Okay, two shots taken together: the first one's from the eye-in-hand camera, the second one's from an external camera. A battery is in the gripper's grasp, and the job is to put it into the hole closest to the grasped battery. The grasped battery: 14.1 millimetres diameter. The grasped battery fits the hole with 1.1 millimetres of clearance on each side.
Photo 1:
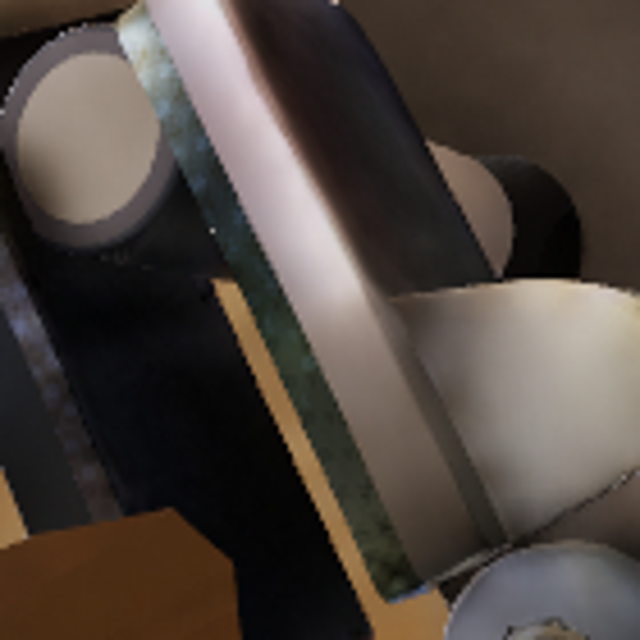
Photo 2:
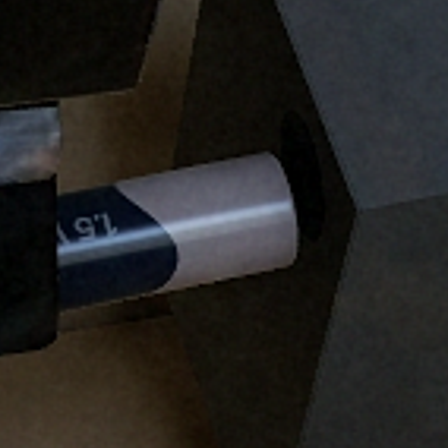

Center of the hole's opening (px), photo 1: [492, 249]
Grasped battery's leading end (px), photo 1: [444, 236]
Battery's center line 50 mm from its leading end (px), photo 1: [90, 138]
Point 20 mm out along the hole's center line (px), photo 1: [387, 225]
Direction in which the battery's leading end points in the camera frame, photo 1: [0.42, 0.14, 0.90]
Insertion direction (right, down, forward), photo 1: [0.41, 0.13, 0.90]
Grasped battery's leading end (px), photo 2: [289, 206]
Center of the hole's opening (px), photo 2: [301, 175]
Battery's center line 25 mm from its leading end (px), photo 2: [92, 246]
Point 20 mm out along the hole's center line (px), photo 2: [145, 204]
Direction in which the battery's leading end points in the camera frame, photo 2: [0.95, -0.20, 0.25]
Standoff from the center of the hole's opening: 2.5 mm
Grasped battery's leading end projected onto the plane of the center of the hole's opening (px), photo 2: [309, 202]
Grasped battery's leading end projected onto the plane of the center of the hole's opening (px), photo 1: [456, 239]

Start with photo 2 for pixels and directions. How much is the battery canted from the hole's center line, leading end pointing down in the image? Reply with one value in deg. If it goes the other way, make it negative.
-1

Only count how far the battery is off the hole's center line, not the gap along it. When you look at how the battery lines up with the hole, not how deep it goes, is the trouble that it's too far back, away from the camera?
No

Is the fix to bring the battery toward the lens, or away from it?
Away from the lens, 1.0 mm.

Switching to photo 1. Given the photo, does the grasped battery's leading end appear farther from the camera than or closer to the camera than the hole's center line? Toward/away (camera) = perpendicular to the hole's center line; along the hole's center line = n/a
Farther
